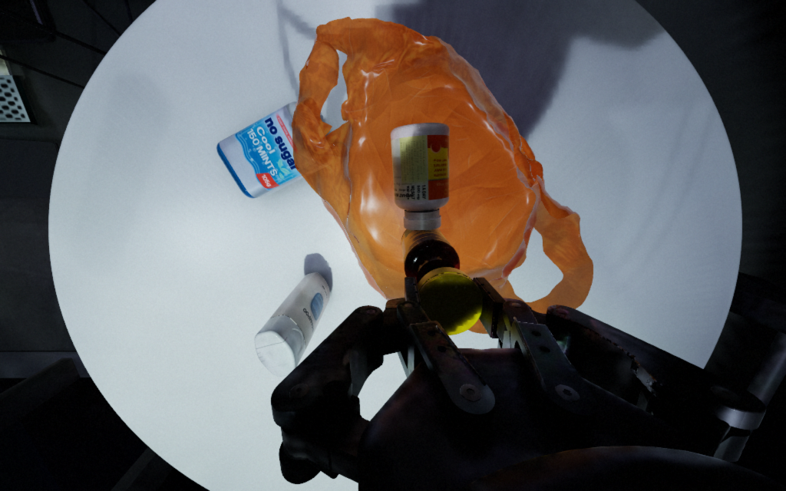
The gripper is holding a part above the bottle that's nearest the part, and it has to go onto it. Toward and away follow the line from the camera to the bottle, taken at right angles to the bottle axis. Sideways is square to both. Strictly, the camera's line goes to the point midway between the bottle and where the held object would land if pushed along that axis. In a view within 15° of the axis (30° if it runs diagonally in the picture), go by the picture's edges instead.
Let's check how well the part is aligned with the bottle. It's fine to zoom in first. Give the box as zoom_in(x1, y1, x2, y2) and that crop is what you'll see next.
zoom_in(370, 220, 500, 350)
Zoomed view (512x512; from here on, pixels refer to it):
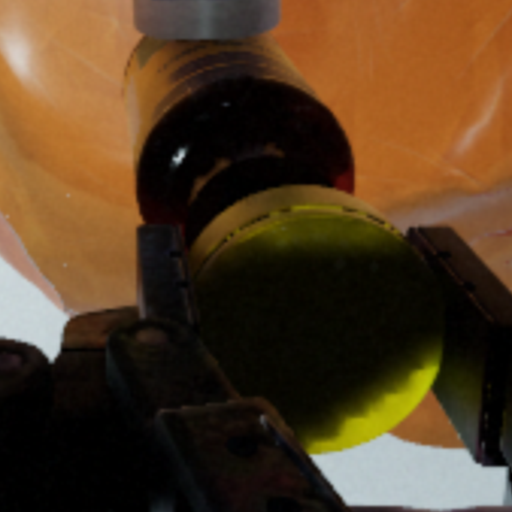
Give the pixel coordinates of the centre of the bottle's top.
(264, 230)
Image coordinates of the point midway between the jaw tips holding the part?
(287, 278)
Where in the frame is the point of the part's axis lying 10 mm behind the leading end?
(309, 327)
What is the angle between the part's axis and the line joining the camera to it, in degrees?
27.9
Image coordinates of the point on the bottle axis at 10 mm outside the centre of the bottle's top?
(273, 253)
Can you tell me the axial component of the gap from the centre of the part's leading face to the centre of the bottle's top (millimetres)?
36.0
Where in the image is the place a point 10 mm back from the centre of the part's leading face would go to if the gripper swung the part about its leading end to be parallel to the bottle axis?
(309, 331)
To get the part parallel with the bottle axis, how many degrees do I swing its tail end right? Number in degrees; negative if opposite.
-1.5
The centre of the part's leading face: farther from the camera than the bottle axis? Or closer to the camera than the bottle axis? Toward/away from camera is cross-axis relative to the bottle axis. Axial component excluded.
closer
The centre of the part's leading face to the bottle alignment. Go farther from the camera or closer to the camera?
farther
